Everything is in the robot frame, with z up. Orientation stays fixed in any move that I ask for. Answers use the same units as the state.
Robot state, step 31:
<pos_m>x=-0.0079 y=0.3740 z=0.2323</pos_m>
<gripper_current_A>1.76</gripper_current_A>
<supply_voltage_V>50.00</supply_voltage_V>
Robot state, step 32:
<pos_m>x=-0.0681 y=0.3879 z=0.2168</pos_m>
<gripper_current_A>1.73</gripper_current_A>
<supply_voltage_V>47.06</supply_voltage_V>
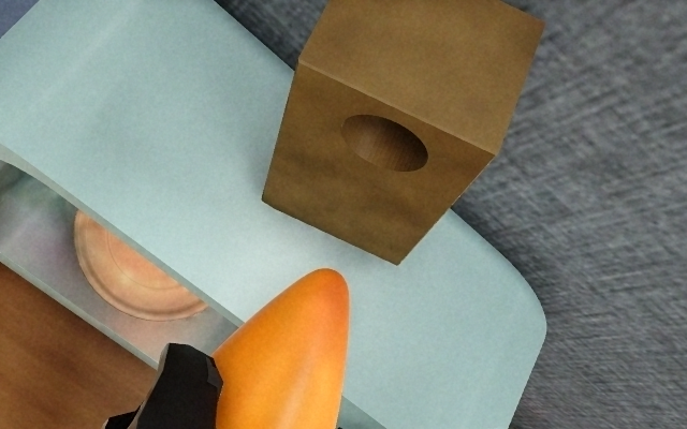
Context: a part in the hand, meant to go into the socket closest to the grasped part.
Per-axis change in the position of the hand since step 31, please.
x=-0.0602 y=0.0139 z=-0.0155
